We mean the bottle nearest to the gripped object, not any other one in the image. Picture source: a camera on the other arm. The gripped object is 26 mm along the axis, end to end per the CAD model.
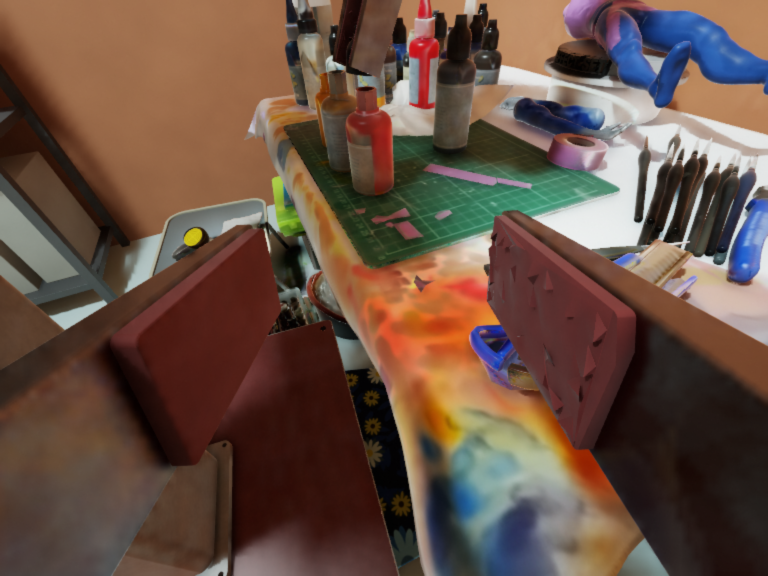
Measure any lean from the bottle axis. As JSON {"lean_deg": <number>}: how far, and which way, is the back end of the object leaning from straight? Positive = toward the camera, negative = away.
{"lean_deg": -7}
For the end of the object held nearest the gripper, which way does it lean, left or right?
right
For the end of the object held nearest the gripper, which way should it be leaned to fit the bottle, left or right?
left
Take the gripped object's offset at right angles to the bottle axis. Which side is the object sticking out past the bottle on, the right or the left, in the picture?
left
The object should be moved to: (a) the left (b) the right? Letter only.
b
